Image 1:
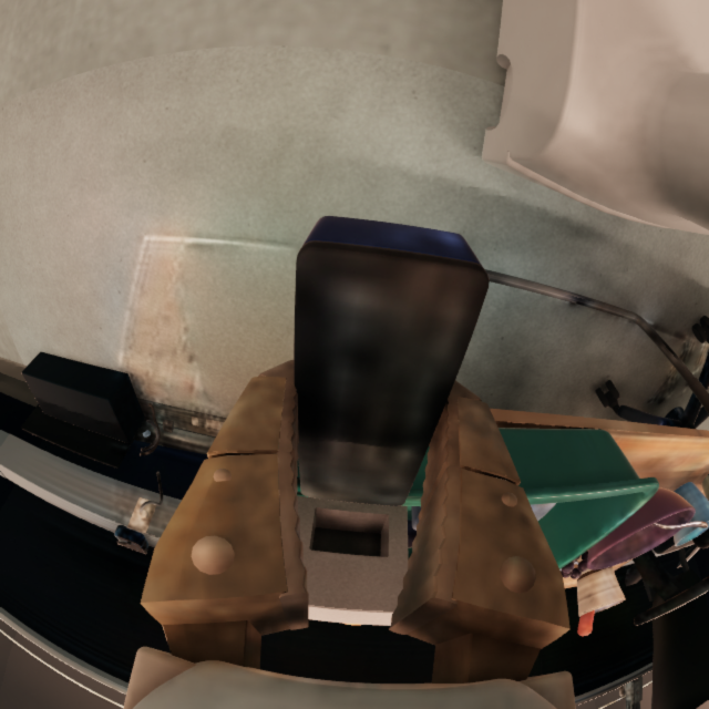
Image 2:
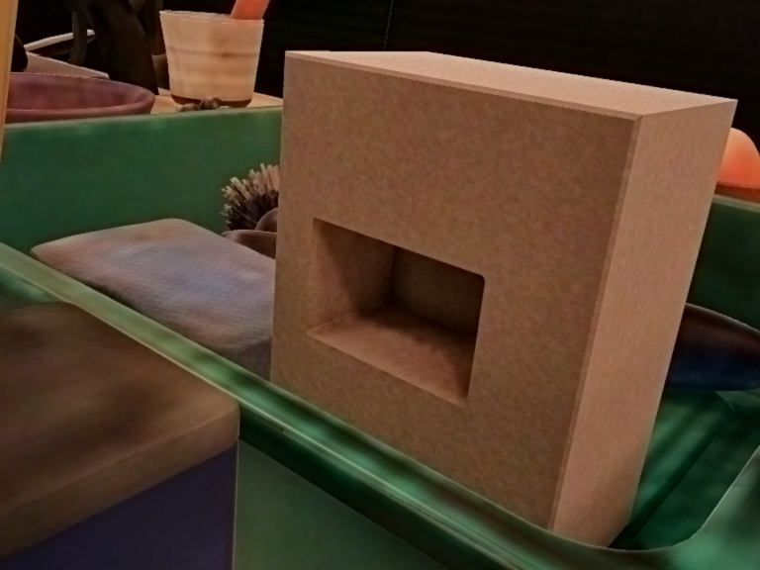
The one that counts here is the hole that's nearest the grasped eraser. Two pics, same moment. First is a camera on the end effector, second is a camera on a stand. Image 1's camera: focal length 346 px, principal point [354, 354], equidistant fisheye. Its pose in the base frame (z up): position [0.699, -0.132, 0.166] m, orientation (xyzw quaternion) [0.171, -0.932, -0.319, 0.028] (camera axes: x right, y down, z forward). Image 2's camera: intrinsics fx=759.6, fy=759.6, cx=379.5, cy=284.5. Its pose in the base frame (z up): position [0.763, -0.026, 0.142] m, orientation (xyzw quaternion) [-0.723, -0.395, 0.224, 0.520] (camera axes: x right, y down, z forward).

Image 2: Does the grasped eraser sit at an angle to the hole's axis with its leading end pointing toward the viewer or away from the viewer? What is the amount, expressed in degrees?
0 degrees
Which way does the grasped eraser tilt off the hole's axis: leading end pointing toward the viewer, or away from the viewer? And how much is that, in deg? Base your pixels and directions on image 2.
0 degrees
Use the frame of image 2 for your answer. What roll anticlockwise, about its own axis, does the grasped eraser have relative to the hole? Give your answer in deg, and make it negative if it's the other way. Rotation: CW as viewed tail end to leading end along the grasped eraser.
0
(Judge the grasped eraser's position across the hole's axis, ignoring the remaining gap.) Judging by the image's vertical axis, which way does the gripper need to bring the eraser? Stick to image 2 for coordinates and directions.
Up
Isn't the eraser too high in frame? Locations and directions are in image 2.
No
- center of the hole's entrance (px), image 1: [350, 532]
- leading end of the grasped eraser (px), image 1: [354, 476]
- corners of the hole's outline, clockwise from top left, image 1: [315, 507], [389, 514], [388, 557], [309, 549]
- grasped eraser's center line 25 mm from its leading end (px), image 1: [359, 448]
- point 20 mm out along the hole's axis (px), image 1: [353, 520]
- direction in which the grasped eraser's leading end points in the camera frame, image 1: [-0.10, 0.78, 0.61]
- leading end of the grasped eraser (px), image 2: [150, 426]
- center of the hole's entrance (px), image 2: [385, 308]
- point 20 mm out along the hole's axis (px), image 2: [327, 331]
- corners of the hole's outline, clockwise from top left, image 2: [312, 216], [486, 276], [465, 409], [305, 333]
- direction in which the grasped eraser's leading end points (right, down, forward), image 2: [0.64, -0.22, 0.74]
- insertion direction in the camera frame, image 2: [0.64, -0.22, 0.74]
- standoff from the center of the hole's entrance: 68.2 mm
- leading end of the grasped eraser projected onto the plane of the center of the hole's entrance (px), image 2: [398, 321]
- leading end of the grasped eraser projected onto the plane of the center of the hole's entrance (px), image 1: [344, 529]
